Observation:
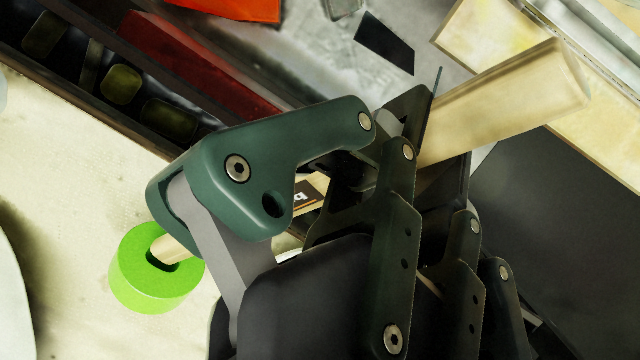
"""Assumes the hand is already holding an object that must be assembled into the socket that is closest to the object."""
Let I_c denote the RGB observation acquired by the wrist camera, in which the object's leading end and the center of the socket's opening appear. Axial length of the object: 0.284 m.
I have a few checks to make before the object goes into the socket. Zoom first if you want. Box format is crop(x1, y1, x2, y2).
crop(110, 200, 210, 300)
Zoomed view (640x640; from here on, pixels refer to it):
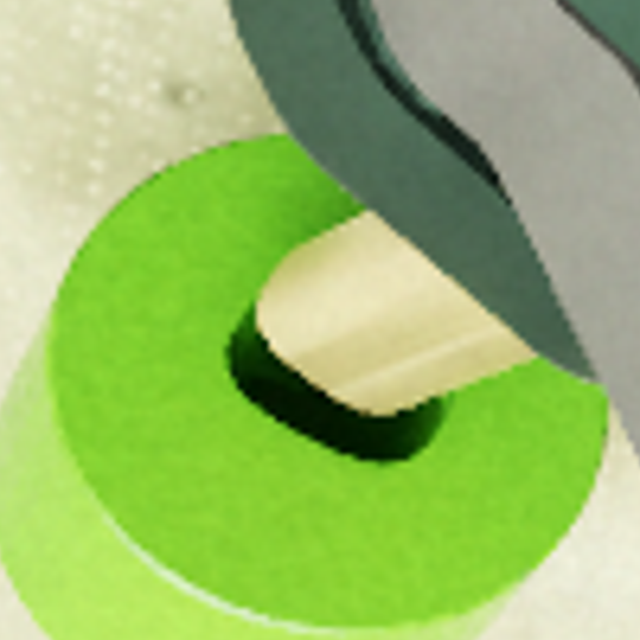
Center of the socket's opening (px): (344, 369)
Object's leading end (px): (350, 328)
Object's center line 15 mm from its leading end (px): (409, 302)
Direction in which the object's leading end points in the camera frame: [-0.67, 0.30, 0.68]
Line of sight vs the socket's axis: 31°
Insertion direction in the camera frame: [-0.53, 0.57, 0.63]
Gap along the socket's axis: 5.5 mm
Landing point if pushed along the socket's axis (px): (336, 350)
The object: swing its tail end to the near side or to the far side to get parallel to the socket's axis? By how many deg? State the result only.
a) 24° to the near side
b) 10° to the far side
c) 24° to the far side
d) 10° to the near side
b
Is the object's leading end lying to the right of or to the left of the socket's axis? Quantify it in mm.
2.0 mm left
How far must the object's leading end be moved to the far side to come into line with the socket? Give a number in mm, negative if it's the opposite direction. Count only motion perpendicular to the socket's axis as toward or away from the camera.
-1.7
